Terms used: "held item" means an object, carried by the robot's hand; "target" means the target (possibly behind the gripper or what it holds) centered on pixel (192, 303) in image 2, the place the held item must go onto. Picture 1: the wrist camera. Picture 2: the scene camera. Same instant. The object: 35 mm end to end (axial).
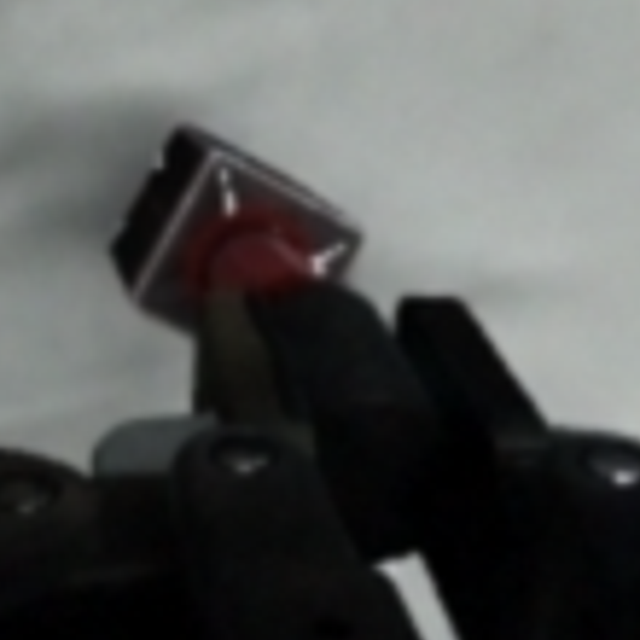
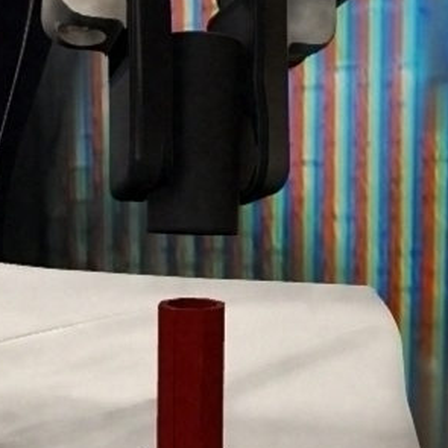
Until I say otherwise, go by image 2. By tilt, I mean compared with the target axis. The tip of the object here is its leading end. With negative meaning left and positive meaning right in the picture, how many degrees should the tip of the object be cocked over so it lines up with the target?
2°

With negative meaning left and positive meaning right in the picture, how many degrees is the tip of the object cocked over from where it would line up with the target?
-2°

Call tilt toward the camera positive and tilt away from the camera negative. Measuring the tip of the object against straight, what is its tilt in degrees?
+7°
